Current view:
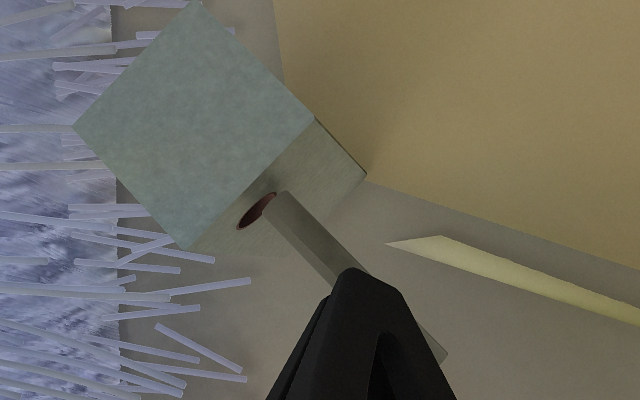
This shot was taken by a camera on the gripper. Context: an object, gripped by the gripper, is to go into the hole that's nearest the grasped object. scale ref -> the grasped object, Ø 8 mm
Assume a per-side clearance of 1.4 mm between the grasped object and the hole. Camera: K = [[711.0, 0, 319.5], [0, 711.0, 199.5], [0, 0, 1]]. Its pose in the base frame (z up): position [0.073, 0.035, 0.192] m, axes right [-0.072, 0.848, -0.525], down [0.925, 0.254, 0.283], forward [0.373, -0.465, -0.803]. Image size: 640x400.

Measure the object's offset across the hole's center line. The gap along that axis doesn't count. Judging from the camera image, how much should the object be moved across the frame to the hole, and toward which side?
4.2 mm toward the left
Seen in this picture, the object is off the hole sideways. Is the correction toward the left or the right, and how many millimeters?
Toward the left, 4.2 mm
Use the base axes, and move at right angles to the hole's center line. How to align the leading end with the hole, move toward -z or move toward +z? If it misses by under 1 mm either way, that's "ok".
ok
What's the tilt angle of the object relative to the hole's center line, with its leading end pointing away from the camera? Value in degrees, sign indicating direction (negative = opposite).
-2
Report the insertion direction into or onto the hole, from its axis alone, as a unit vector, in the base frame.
[-0.52, -0.85, 0.00]
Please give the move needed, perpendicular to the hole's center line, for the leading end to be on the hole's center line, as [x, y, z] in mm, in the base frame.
[4.2, -2.6, 0.5]
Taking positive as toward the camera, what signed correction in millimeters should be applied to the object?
-2.7 mm
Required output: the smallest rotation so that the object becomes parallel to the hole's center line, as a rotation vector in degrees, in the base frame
[1, -1, 0]
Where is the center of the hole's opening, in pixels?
(256, 211)
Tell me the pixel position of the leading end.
(274, 202)
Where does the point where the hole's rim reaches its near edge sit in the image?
(252, 206)
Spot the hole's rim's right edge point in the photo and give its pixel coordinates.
(274, 194)
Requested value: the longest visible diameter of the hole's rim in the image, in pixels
48
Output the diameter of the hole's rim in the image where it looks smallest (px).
12
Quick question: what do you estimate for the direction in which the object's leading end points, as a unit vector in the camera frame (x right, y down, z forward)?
[-0.70, -0.70, 0.18]
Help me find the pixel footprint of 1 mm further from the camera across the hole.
1.1
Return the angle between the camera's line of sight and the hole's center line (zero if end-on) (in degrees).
75
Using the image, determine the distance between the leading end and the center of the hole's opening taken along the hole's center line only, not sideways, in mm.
2.0
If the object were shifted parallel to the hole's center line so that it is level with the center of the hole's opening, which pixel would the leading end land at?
(268, 196)
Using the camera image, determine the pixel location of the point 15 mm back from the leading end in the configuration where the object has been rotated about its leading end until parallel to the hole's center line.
(320, 250)
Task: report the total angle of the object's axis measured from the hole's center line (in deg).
2
